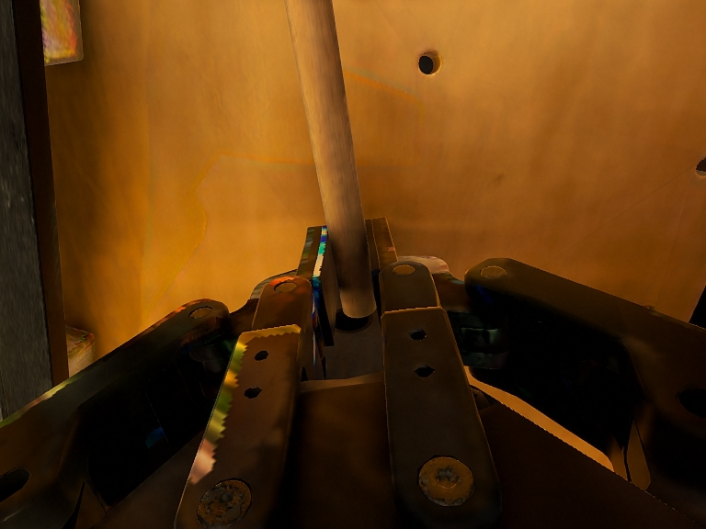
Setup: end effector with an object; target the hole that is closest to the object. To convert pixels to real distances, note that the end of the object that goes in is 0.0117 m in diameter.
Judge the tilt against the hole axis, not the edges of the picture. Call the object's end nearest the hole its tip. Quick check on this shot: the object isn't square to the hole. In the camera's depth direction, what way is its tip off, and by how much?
Toward the camera, 2°
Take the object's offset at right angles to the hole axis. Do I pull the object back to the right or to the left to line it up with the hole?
left
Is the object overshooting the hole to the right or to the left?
right
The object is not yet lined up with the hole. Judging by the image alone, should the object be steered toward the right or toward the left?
Toward the left
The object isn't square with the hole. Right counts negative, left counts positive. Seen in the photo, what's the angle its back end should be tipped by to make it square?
-3°
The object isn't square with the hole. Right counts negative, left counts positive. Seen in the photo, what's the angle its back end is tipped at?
3°
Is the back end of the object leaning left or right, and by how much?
Left, 3°
